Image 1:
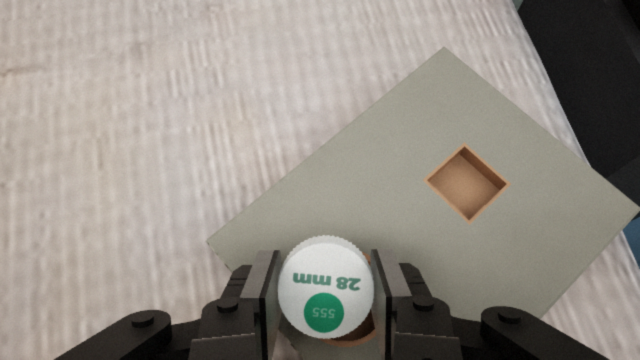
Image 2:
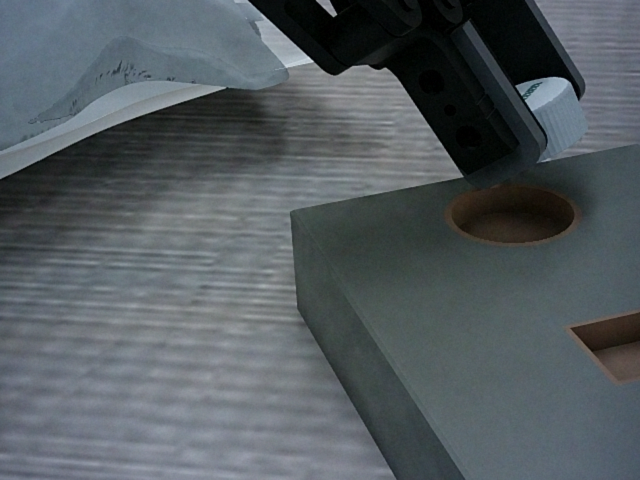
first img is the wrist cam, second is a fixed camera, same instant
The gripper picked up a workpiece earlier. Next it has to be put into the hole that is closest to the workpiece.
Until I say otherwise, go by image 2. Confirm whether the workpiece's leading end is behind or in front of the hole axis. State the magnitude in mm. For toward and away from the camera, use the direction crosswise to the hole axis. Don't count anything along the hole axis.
behind, 6 mm
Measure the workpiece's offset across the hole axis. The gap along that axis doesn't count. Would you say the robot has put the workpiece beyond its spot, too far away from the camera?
Yes
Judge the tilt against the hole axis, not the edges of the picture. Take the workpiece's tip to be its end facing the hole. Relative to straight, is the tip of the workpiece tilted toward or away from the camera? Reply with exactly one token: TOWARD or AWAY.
TOWARD
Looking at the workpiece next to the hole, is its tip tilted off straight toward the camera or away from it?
Its tip is tilted off toward the camera.
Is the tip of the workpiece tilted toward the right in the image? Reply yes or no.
yes
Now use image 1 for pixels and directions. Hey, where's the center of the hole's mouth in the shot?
(344, 295)
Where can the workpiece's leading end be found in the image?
(326, 280)
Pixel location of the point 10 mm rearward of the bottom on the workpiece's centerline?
(325, 287)
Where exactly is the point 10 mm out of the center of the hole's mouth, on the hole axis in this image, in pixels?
(345, 291)
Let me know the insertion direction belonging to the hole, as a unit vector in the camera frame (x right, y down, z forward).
[0.01, 0.37, 0.93]
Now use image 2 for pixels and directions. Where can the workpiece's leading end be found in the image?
(530, 146)
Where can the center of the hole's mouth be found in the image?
(512, 213)
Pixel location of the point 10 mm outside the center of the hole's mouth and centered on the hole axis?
(512, 179)
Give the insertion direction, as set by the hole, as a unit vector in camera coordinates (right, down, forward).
[0.06, 0.88, 0.48]
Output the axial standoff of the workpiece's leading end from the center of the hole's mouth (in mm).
16 mm
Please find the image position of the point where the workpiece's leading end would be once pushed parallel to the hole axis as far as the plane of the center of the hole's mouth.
(529, 203)
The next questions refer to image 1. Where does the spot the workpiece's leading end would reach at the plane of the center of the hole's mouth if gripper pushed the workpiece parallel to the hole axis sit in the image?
(326, 288)
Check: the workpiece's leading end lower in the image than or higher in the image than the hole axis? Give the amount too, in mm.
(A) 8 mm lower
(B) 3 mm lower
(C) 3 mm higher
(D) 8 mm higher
C
